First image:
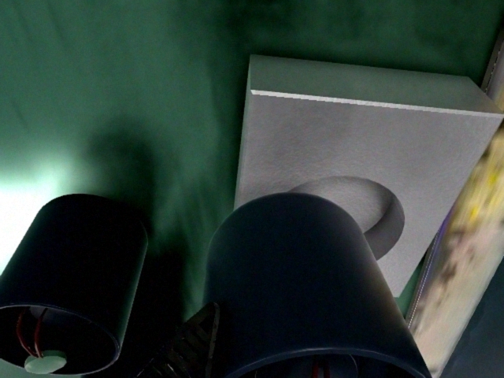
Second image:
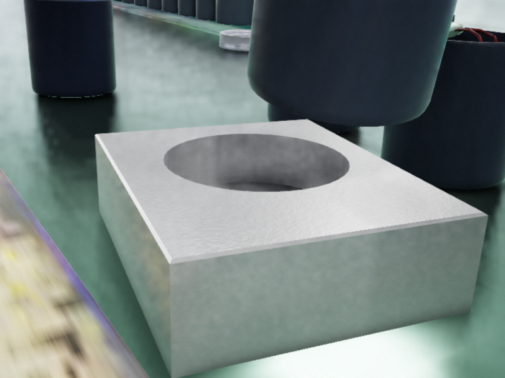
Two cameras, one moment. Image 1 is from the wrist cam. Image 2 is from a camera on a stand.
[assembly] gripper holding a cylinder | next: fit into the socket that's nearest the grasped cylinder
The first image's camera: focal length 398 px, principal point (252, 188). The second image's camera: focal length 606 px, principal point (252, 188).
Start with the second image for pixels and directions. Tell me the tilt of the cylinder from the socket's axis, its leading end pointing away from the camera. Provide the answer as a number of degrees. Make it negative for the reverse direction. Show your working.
If it were straight, the cylinder would be seen about 79° from end-on
It's seen about 69° from end-on
Its tail end leans 79 - 69 = 10° toward the camera, so its leading end points away from the camera
Answer: 10
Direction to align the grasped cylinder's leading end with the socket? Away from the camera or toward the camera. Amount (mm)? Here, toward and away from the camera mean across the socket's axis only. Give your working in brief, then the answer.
The second image: leading end at (336, 89), socket at (256, 158)
The first image: leading end at (285, 257), socket at (331, 231)
Let g be the gap along the axis, d the offset away from the second image's camera, and s the offset to the right in the second image
s ≈ 26.5 mm
In the second image it looks 24.9 mm out along the axis: 0.95 g + 0.31 d - 0.02 s = 24.9
In the first image it looks -19.9 mm across the axis (right is positive): -0.75 d - 0.66 s = -19.9
Solving: g = 25.7 mm, d = 3.2 mm
Answer: Toward, 3.2 mm
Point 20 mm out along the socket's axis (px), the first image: (339, 265)
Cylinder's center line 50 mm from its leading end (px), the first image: (304, 367)
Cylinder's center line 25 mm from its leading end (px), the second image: (349, 17)
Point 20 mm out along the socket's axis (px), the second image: (258, 103)
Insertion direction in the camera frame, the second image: [-0.03, 0.93, 0.35]
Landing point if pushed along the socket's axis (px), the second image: (330, 160)
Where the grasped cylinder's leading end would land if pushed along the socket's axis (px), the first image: (281, 213)
